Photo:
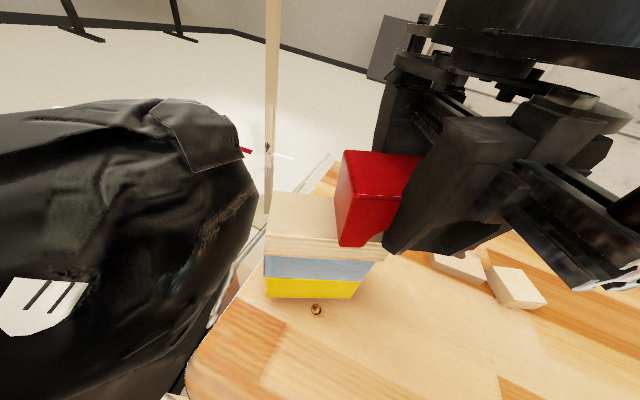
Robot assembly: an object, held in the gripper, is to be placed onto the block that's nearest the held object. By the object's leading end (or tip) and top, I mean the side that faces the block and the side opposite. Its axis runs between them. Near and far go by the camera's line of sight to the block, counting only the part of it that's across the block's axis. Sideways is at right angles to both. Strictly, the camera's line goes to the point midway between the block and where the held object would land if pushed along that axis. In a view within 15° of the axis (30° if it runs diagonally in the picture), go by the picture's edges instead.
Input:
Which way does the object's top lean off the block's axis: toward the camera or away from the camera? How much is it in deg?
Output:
toward, 3 degrees

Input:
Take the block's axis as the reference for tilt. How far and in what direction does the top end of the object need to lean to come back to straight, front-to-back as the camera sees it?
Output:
3° away from the camera

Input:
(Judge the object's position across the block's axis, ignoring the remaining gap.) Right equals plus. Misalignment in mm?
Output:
29.6 mm

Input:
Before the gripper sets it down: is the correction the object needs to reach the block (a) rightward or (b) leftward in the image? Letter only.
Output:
b

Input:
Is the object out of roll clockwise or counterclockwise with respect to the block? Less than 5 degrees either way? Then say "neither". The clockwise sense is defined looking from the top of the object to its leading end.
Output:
neither

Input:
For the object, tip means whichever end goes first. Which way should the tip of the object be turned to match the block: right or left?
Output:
Left

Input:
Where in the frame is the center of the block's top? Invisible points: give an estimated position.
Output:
(331, 215)

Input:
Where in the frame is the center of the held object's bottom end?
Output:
(397, 223)

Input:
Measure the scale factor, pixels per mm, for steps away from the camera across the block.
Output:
1.5

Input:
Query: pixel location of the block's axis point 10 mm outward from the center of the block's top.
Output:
(336, 201)

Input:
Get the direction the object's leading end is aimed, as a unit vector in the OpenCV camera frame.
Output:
[-0.10, 0.73, 0.68]

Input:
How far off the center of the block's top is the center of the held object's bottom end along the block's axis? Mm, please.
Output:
5.1 mm

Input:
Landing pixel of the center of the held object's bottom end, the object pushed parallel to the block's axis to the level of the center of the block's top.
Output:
(392, 230)
